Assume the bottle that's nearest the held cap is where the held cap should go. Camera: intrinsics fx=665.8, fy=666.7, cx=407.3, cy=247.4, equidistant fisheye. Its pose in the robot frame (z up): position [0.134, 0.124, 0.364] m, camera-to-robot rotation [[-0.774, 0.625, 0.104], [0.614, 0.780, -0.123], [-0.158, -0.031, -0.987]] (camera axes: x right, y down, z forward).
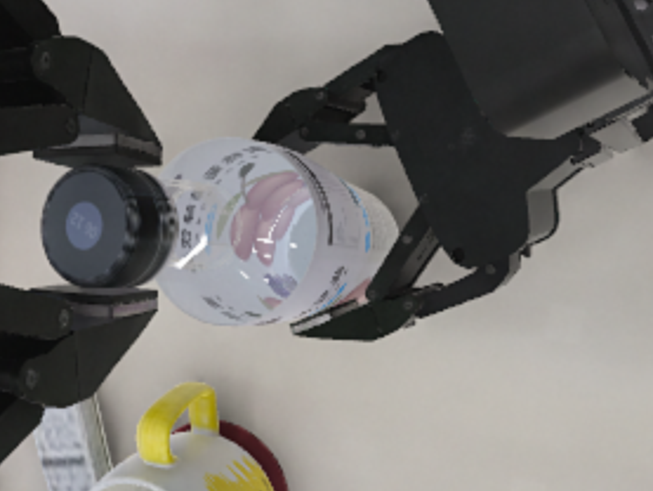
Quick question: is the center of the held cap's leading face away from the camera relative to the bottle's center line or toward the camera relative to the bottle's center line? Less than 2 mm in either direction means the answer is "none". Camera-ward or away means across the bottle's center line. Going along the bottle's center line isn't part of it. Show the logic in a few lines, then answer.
Leading end at (128, 228), bottle at (169, 222)
Gap along the axis ≈ 14.1 mm
Pushed straight on, it lands at (155, 230)
Its miss has a component of 13.0 px away from the camera
Scale that way ≈ 2.98 px/mm
Offset = 13.0 / 2.98 = 4.4 mm
=> Away
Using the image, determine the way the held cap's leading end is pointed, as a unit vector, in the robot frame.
[-0.02, -0.01, -1.00]
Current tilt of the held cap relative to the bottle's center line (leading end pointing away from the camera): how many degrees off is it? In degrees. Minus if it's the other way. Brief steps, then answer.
If it were straight, the held cap would be seen about 33° from end-on
It's seen about 33° from end-on
Its back end leans 33 - 33 = 0°
=> 0
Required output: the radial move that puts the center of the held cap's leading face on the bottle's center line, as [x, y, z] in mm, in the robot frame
[-5.2, 1.0, 0.0]
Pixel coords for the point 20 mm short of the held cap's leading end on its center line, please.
(84, 225)
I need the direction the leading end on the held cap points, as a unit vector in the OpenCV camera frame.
[0.16, 0.01, 0.99]
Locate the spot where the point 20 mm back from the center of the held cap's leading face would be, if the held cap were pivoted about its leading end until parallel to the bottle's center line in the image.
(85, 223)
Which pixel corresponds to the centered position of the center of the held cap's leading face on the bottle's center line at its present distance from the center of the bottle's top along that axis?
(143, 218)
